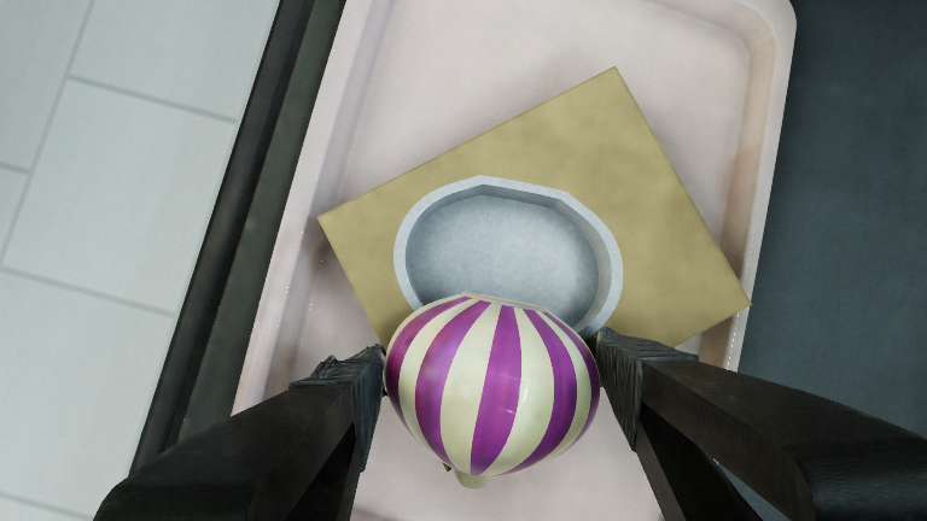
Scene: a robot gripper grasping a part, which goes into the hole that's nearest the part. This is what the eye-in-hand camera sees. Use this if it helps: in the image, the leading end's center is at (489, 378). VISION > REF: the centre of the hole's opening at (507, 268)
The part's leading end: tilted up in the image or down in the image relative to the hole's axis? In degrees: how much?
5.3° up
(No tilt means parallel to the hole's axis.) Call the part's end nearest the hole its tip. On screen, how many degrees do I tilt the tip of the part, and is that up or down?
5.3°, down
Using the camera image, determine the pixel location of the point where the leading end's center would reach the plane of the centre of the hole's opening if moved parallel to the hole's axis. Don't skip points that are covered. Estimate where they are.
(489, 377)
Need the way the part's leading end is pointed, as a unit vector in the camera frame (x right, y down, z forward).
[-0.02, 0.00, 1.00]
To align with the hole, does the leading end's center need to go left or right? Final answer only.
Right
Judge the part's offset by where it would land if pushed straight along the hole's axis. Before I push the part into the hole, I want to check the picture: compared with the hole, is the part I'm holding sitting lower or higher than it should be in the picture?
lower
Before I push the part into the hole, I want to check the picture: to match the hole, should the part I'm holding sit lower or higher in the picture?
higher
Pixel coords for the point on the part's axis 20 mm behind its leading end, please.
(495, 396)
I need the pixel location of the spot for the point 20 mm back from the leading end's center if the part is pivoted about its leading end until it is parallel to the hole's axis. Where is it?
(495, 388)
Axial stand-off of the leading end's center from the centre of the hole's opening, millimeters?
Unclear from nearly end-on: roughly 0 to 13 mm. A look from the side would help.
